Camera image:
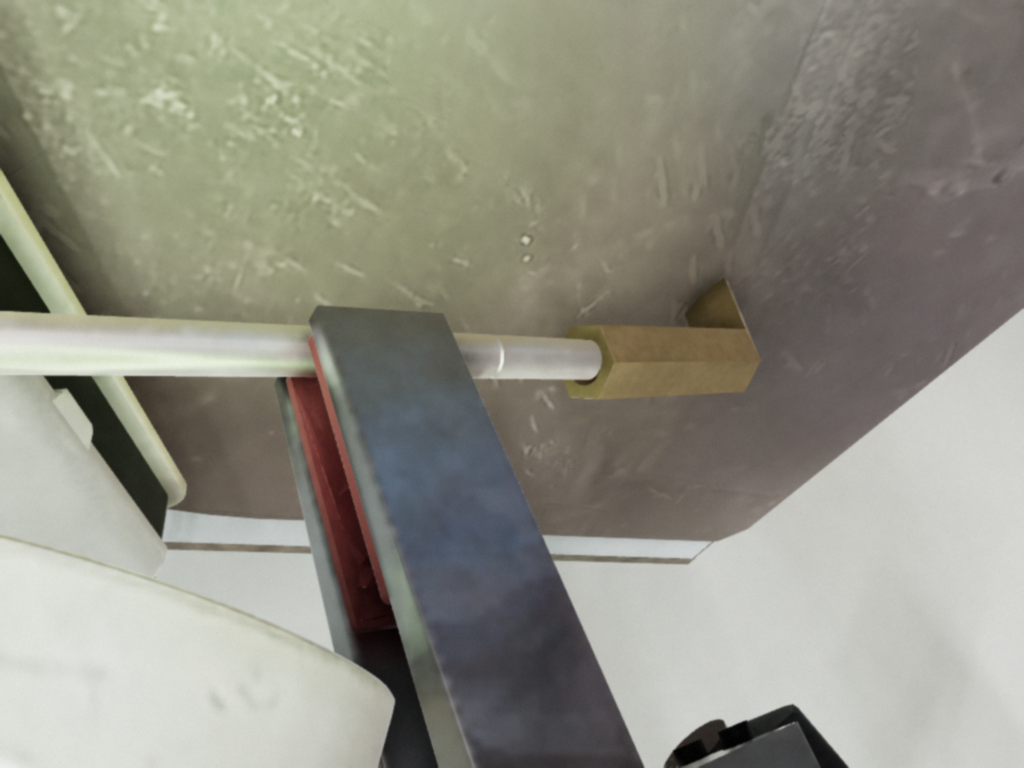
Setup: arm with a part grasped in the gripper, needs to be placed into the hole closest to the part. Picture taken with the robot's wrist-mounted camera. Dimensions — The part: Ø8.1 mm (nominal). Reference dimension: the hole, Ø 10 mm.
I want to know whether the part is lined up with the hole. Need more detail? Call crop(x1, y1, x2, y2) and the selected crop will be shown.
crop(500, 250, 690, 440)
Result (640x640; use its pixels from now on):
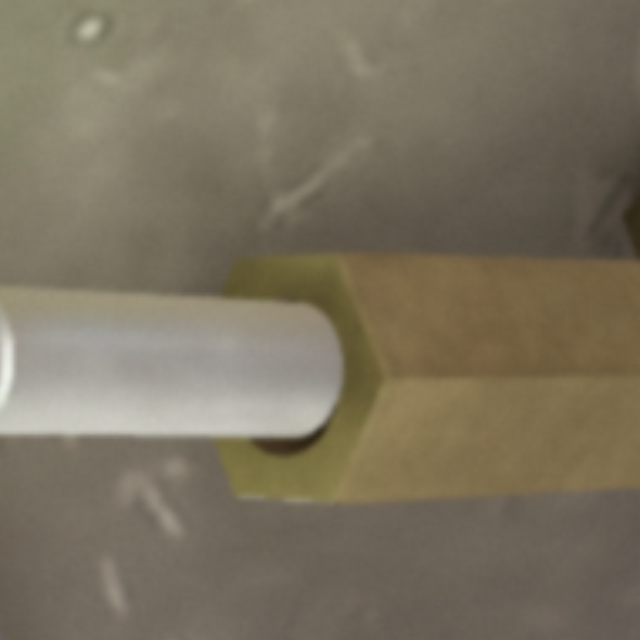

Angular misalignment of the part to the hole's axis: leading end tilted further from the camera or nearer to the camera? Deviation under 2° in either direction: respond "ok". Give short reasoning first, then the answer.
If it were straight, the part would be seen about 46° from end-on
It's seen about 47° from end-on
Its rear end leans 47 - 46 = 1° further from the camera, so its leading end points nearer to the camera
Answer: ok

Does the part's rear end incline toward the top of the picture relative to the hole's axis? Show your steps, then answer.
Leading end at (304, 369)
10 mm back along its center line: (177, 366)
If it were straight, that would be at (180, 371)
The difference has a component of 5.0 px toward the top of the picture
At about 17.4 px/mm, that's 5.0 / 17.4 = 0.3 mm
Its rear end leans asin(0.3 / 10) = 2° that way, so its leading end points toward the bottom of the picture
Answer: yes

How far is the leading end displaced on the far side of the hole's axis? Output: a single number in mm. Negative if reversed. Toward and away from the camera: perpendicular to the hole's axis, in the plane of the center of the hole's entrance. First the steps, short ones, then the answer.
Leading end at (304, 369), hole at (282, 377)
Gap along the axis ≈ 4.2 mm
Pushed straight in, it lands at (354, 369)
Its miss has a component of 72.0 px nearer to the camera
Scale that way ≈ 11.46 px/mm
Offset = 72.0 / 11.46 = 6.3 mm
Answer: -6.3

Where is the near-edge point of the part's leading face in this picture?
(352, 369)

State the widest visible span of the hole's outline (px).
158 px

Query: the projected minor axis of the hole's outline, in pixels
111 px

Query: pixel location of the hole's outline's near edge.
(339, 376)

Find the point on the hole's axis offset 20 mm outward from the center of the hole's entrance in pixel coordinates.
(33, 380)

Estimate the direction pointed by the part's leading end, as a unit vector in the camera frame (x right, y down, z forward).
[0.79, 0.00, 0.61]

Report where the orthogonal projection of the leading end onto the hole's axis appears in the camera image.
(233, 378)
